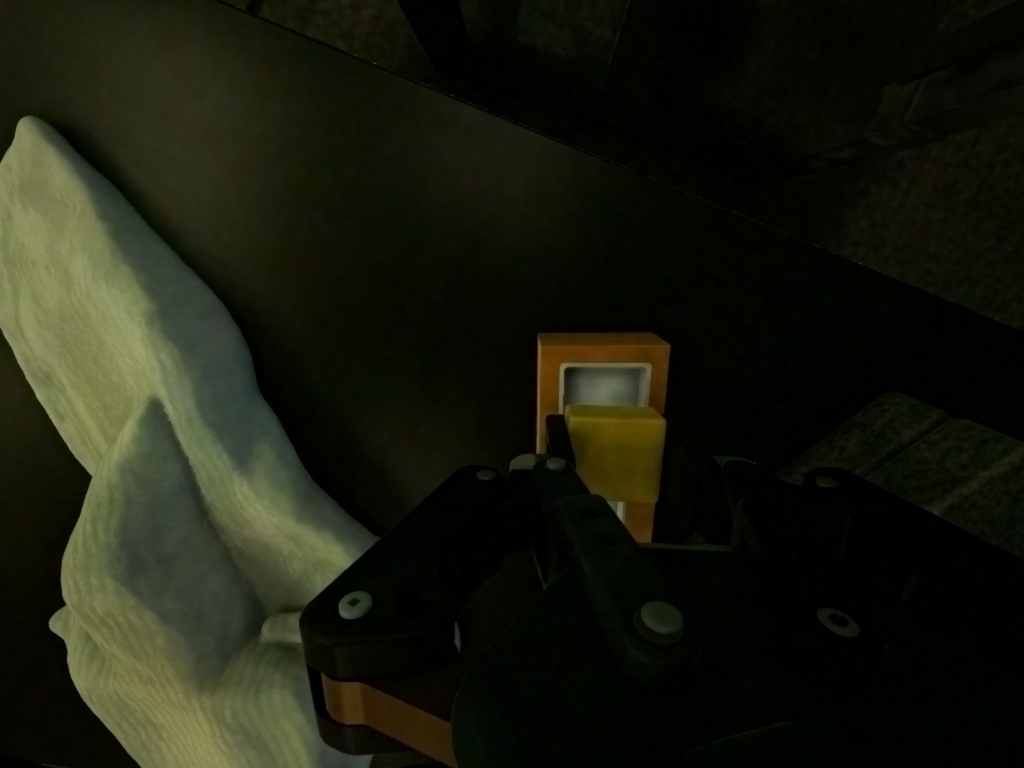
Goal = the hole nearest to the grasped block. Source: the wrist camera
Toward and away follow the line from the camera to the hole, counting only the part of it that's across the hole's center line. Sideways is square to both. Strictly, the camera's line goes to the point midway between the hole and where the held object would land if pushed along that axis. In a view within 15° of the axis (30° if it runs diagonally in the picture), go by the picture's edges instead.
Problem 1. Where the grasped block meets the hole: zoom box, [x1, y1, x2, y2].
[470, 330, 660, 520]
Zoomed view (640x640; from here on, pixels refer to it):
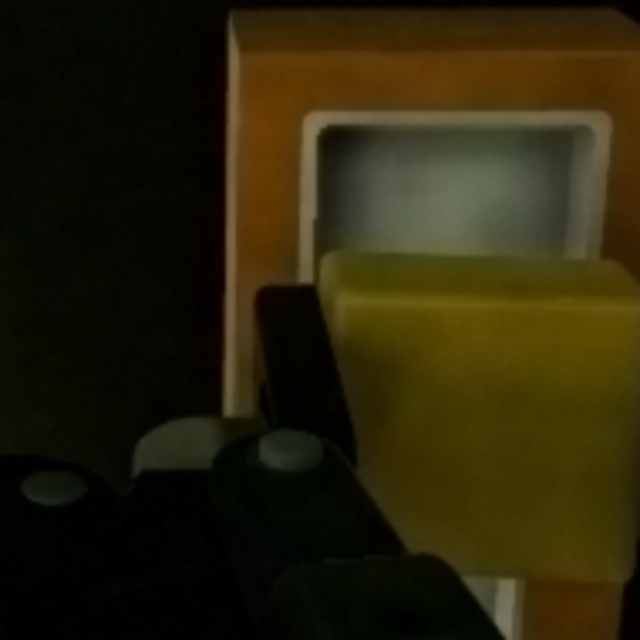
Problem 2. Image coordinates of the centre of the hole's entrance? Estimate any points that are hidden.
[449, 248]
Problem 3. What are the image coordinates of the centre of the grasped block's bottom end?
[460, 385]
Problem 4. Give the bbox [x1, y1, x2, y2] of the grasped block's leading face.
[305, 246, 622, 519]
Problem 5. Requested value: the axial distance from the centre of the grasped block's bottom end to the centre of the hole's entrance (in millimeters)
26.0 mm
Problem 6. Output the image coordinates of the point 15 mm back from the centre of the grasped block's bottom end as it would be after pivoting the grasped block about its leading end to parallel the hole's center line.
[488, 449]
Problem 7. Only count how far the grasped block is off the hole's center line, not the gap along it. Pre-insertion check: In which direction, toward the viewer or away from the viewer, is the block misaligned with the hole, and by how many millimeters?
Away from the viewer, 4.5 mm
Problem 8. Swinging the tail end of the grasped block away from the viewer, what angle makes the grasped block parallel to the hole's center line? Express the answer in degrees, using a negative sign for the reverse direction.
4
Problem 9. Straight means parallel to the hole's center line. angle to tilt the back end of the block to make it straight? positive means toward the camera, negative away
-4°
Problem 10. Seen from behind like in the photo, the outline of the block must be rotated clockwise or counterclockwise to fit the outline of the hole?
counterclockwise
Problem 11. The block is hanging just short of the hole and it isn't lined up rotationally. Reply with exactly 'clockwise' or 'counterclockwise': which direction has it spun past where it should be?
clockwise
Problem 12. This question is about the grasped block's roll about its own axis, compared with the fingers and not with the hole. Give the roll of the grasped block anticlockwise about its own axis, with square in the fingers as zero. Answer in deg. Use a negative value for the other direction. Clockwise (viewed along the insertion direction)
-1
